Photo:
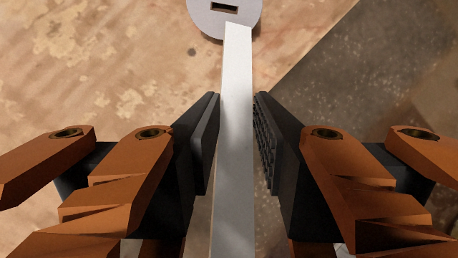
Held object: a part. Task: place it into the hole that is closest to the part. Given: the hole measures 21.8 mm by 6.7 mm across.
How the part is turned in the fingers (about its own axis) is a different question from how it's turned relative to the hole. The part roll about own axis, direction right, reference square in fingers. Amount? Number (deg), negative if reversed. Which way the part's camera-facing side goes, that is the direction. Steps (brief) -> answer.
Across its leading end, its midline runs from [224, 24] to [250, 30]
Square in the fingers, that would run from [224, 27] to [250, 27]
So it's rolled about 16° right
=> 16
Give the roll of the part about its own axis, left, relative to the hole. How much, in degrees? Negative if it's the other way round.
-5
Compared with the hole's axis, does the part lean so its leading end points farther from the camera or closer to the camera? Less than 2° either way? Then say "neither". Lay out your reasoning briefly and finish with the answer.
Leading end at [237, 27]
50 mm back along its center line: [236, 77]
If it were straight, that would be at [235, 76]
The difference has a component of 0.9 px farther from the camera
At about 0.97 px/mm, that's 0.9 / 0.97 = 0.9 mm
Its tail end leans asin(0.9 / 50) = 1° that way, so its leading end points closer to the camera
=> neither
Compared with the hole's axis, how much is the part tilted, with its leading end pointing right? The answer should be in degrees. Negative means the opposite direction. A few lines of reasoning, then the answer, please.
Leading end at [237, 27]
50 mm back along its center line: [236, 77]
If it were straight, that would be at [235, 76]
The difference has a component of 0.7 px right
At about 1.44 px/mm, that's 0.7 / 1.44 = 0.5 mm
Its tail end leans asin(0.5 / 50) = 1° that way, so its leading end points left
=> -1
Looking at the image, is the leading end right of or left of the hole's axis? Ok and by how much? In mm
right, 12.2 mm
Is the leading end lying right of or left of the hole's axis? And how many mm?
right, 12.2 mm
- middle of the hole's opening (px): [224, 8]
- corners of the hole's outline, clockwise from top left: [212, 2], [237, 6], [235, 14], [211, 9]
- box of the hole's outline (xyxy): [211, 2, 237, 14]
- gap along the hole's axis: 26.8 mm
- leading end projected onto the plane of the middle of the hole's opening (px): [238, 6]
